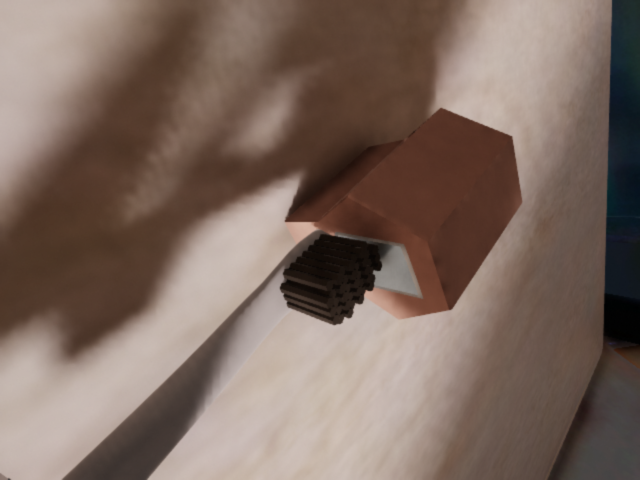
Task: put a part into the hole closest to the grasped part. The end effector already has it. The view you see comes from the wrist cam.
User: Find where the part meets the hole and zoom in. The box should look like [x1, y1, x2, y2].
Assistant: [180, 130, 530, 480]
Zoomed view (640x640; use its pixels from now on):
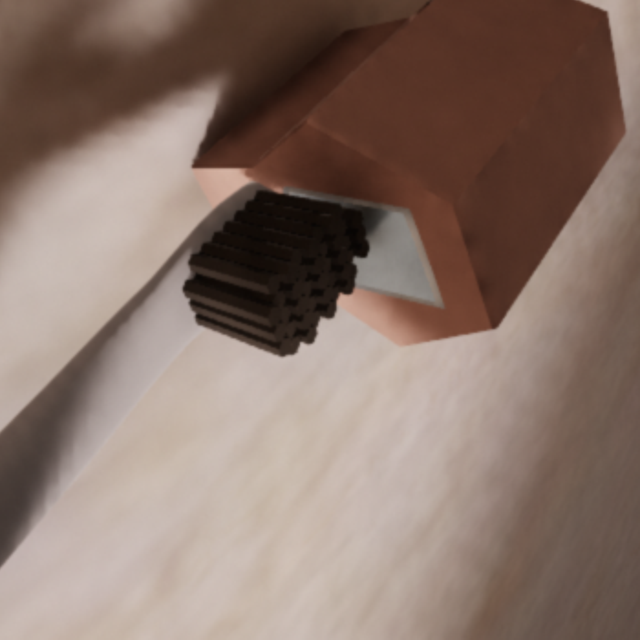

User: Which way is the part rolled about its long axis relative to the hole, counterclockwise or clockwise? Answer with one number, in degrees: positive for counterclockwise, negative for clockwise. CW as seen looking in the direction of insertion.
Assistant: -7

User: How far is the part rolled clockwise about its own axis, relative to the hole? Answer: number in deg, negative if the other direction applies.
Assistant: 7

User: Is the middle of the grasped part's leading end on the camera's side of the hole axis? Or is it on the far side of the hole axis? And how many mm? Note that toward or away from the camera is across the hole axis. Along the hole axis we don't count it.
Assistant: Camera's side, 7 mm

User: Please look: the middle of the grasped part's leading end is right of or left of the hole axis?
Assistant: Left

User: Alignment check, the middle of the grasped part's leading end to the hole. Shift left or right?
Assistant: Right

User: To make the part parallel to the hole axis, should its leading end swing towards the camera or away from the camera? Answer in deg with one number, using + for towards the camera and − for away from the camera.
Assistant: 6

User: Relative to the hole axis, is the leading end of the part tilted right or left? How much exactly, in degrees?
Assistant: Left, 1°
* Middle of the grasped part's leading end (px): [316, 211]
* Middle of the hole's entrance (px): [358, 246]
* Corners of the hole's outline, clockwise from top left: [284, 191], [402, 209], [437, 305], [323, 275]
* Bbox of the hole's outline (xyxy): [284, 191, 437, 305]
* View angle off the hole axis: 58°
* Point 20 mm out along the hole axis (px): [271, 347]
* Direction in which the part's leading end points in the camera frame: [0.59, -0.57, 0.57]
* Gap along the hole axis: 4 mm
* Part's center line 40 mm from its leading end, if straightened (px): [91, 450]
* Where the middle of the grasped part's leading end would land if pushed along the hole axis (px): [335, 191]
